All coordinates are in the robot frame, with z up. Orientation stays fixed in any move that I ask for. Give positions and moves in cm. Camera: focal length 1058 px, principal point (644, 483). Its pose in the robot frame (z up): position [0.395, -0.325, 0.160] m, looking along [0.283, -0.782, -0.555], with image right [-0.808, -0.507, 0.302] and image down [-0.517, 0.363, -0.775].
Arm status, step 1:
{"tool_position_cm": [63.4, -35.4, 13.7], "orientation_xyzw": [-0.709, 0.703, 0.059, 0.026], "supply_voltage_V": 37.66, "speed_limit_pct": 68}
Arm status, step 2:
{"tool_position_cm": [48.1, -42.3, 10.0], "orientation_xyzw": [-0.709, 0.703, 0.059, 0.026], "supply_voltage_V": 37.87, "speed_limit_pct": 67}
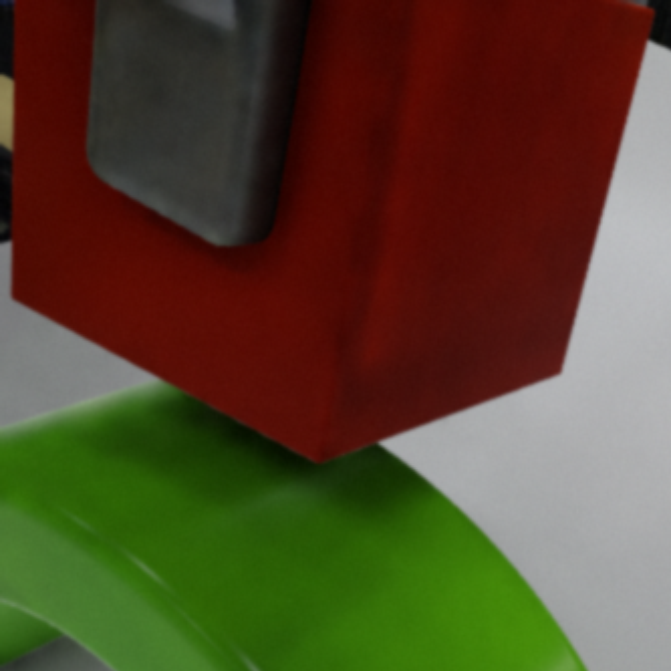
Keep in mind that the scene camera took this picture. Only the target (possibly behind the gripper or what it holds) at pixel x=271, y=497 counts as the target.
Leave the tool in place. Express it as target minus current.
[0.0, 0.0, 0.0]
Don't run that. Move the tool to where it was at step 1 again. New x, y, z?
[63.4, -35.4, 13.7]
